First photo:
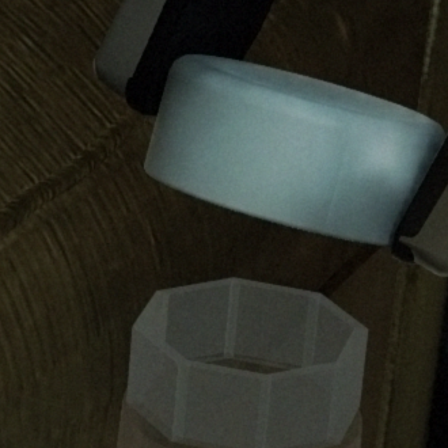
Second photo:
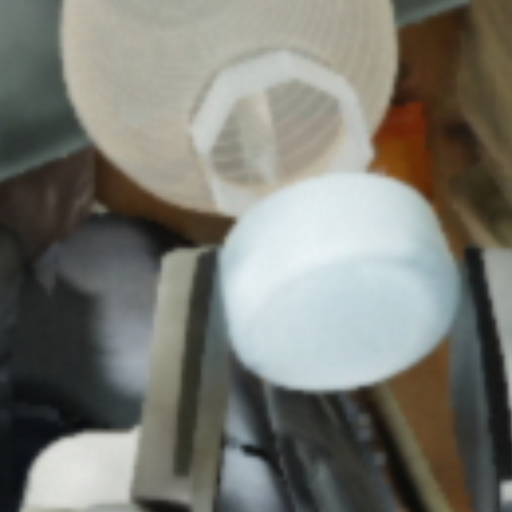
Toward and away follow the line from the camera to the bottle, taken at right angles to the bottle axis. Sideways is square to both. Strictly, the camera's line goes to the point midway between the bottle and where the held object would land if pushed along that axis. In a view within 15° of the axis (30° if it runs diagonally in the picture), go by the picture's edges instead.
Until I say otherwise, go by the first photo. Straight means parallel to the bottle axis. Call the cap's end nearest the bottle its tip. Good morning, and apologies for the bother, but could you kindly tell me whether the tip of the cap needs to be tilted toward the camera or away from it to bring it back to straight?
Away
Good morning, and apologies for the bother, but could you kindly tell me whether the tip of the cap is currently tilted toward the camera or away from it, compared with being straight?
Toward
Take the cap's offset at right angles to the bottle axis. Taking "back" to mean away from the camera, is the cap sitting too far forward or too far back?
too far back
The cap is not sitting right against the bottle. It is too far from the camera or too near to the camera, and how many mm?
Too far from the camera, by 11.7 mm.
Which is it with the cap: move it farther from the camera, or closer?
Move it closer to the camera, 11.7 mm.
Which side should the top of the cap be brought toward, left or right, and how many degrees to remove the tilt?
Left, 9°
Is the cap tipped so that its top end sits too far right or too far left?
right
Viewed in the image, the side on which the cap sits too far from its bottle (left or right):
Right
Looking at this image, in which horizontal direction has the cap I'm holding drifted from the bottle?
To the right.
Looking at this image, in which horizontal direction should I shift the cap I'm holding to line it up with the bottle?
To the left.
